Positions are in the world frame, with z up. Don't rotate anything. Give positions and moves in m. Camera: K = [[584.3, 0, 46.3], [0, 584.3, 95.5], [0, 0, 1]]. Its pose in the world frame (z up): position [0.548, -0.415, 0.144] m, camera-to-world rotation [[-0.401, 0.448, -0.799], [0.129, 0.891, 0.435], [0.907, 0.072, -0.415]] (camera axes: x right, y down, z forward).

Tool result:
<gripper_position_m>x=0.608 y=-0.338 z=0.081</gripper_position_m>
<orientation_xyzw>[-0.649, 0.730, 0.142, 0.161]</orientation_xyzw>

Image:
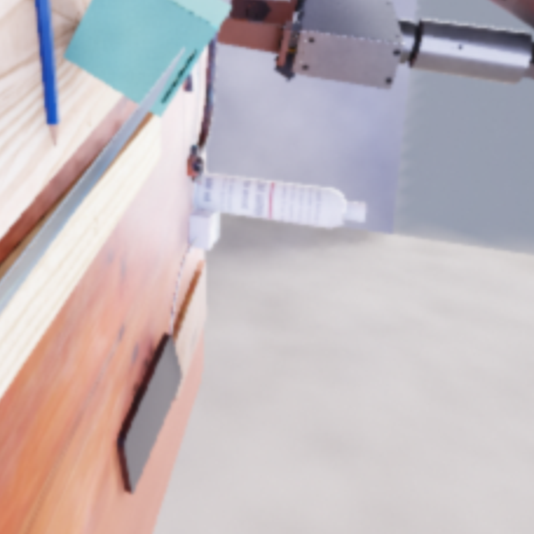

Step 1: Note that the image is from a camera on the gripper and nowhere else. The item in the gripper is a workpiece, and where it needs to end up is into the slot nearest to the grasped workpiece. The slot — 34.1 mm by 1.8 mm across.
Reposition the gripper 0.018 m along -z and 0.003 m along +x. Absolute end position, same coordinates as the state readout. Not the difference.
x=0.611 y=-0.338 z=0.063
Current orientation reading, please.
[-0.649, 0.730, 0.142, 0.161]
